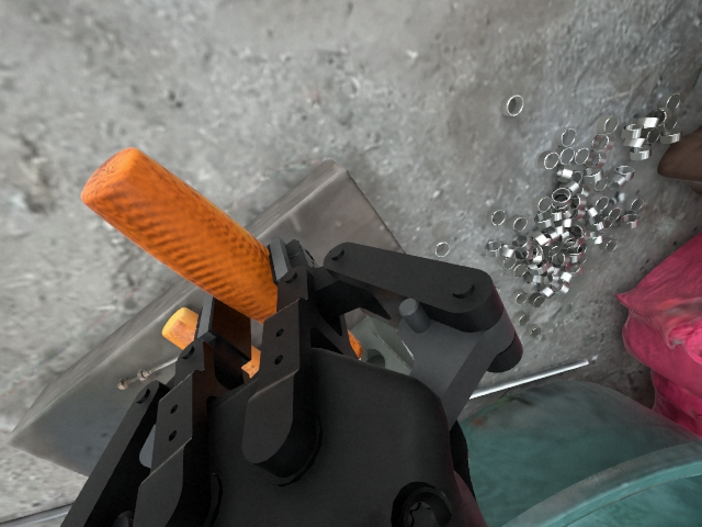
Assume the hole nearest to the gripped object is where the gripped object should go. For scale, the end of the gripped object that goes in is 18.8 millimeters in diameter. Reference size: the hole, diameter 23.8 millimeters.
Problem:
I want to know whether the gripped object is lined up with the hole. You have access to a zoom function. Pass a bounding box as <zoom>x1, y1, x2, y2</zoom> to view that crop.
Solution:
<zoom>310, 300, 420, 410</zoom>
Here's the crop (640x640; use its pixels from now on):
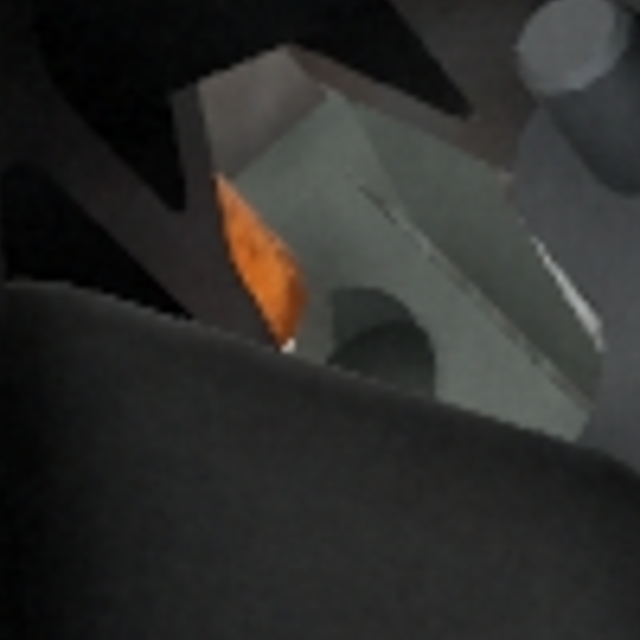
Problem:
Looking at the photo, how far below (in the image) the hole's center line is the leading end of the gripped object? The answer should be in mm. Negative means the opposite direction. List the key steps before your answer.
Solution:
Leading end at (271, 334), hole at (343, 385)
Gap along the axis ≈ 3.2 mm
Pushed straight in, it lands at (283, 341)
Its miss has a component of 52.4 px toward the top of the picture
Scale that way ≈ 8.27 px/mm
Offset = 52.4 / 8.27 = 6.3 mm
Final answer: -6.3
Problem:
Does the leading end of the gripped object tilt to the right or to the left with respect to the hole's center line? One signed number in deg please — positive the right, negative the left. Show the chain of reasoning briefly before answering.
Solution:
Leading end at (271, 334)
10 mm back along its center line: (237, 308)
If it were straight, that would be at (234, 309)
The difference has a component of 2.7 px to the right
At about 7.74 px/mm, that's 2.7 / 7.74 = 0.3 mm
Its tail end leans asin(0.3 / 10) = 2° that way, so its leading end points to the left
Final answer: -2
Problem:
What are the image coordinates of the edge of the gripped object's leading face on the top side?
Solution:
(271, 265)
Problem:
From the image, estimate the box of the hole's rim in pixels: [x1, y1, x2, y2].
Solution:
[252, 286, 436, 488]
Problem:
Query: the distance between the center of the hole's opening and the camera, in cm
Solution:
24.3 cm
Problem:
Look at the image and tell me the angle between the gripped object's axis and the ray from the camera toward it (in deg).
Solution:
30°
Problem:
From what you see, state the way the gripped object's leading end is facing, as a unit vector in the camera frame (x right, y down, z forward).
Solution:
[0.42, 0.51, 0.75]
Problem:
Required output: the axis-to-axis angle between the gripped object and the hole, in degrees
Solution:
2°
